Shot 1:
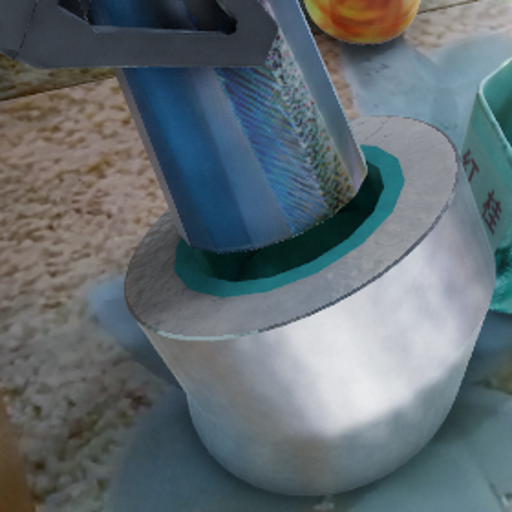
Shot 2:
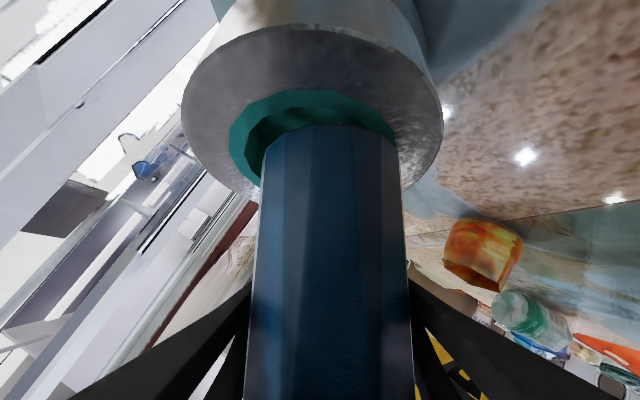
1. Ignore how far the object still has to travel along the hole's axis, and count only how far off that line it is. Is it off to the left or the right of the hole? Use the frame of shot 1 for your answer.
left
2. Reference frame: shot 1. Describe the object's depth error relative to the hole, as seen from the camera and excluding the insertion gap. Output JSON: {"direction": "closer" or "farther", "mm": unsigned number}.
{"direction": "farther", "mm": 10.4}
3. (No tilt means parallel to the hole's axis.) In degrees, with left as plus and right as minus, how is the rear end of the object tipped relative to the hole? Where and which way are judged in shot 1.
-4°
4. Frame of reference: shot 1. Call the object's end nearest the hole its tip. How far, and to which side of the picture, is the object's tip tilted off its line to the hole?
4° to the left
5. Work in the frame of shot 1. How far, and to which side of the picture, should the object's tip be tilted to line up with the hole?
4° to the right
